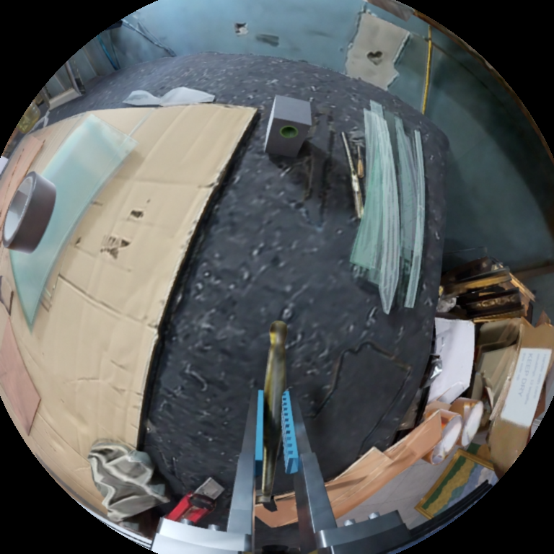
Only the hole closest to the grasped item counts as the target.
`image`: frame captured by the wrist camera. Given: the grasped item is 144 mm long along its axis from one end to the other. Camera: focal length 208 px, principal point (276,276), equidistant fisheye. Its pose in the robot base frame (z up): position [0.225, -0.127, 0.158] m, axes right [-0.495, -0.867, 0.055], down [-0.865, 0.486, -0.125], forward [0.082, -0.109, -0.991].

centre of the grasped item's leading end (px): (279,321)
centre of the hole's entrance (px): (288,131)
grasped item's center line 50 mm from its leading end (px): (273,403)
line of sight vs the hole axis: 43°
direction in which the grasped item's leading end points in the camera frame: [0.07, -0.95, 0.30]
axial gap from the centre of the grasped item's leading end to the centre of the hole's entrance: 145.5 mm
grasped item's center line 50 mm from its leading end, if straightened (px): (274,398)
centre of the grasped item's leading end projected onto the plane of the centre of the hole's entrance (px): (288,131)
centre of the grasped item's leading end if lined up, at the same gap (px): (280,320)
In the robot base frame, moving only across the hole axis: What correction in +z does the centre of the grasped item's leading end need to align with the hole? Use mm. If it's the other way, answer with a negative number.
-0.7
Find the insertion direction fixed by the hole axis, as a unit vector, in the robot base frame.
[0.84, -0.54, 0.00]
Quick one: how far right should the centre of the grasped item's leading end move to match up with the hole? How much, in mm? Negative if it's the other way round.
0.4
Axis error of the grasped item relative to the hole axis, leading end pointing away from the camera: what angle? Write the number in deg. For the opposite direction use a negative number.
10
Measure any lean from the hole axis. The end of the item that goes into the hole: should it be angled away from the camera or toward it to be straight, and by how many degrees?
Toward the camera, 10°
